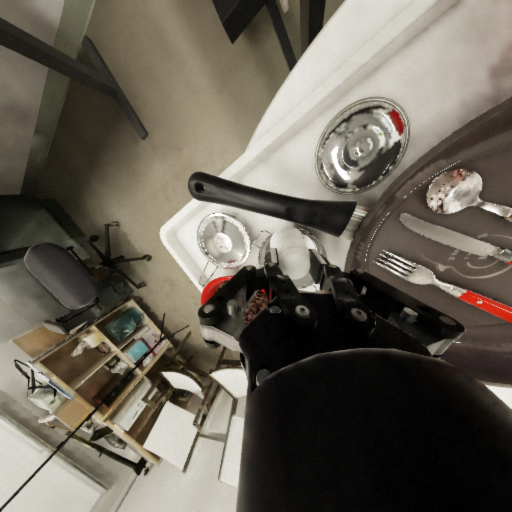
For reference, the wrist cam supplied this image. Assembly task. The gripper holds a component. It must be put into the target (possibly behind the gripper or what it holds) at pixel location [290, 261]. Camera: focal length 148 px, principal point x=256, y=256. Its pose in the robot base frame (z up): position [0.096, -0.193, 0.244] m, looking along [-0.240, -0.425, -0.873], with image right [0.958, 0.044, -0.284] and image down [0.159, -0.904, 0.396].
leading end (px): x=287, y=242
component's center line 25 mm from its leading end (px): x=289, y=250
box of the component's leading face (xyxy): [270, 226, 304, 257]
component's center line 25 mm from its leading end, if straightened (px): x=284, y=249
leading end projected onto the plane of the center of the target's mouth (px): x=287, y=241
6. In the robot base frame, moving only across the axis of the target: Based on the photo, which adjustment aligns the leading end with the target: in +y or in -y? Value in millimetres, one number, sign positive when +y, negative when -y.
-30.8
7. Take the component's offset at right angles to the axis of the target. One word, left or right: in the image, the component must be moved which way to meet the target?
right
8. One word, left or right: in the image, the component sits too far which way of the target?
left
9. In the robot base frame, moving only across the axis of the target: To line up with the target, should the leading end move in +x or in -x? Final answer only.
+x
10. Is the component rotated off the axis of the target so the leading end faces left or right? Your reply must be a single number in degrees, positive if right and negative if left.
-13
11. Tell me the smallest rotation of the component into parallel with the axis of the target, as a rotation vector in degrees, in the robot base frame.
[-1, -13, 0]
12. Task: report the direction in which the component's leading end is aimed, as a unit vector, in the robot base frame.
[-0.22, 0.01, -0.98]
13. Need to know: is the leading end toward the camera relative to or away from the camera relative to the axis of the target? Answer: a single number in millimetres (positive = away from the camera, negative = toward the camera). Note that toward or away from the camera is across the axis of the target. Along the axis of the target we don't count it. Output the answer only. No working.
-30.1
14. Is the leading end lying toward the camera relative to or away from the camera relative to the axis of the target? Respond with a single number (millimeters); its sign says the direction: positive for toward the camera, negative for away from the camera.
+30.1
